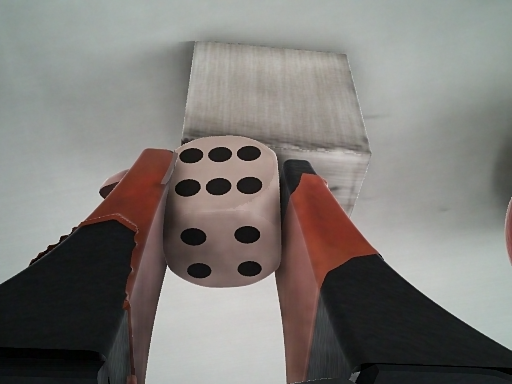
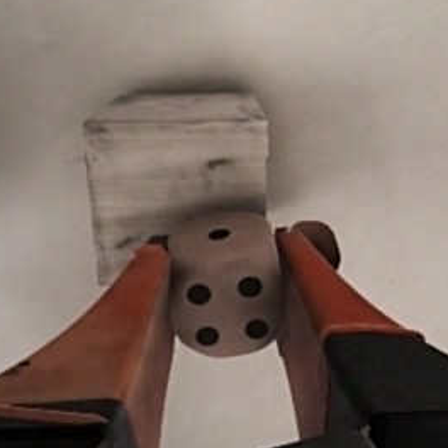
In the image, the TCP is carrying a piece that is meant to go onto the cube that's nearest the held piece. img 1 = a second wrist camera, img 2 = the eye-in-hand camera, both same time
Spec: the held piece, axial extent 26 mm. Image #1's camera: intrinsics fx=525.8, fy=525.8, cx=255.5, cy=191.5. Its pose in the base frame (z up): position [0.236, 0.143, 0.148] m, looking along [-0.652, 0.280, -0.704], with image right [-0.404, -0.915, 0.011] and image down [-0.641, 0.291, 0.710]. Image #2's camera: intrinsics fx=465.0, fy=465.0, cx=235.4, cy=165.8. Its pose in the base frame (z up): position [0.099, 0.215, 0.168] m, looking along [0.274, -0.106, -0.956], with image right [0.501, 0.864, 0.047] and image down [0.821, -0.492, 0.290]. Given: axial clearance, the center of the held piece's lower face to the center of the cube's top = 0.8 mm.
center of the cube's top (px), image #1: (267, 212)
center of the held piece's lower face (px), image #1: (225, 175)
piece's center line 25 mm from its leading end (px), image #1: (222, 249)
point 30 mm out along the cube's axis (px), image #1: (270, 305)
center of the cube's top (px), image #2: (179, 207)
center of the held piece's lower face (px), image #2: (225, 253)
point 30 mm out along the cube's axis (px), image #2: (169, 260)
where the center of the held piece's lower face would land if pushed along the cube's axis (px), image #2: (225, 252)
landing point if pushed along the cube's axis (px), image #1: (225, 173)
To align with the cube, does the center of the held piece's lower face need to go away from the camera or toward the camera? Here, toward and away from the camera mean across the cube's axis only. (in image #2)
toward
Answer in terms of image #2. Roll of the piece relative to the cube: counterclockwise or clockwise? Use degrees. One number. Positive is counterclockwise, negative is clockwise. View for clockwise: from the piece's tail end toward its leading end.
8
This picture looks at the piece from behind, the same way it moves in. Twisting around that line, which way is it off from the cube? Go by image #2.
Counterclockwise.
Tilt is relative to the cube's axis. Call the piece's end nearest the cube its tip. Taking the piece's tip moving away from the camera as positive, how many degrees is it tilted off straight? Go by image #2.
-2°
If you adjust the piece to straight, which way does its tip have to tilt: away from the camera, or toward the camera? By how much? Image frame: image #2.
Away from the camera, 2 degrees
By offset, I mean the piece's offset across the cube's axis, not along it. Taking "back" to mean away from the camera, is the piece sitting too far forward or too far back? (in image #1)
too far forward
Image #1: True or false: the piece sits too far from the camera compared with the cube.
False
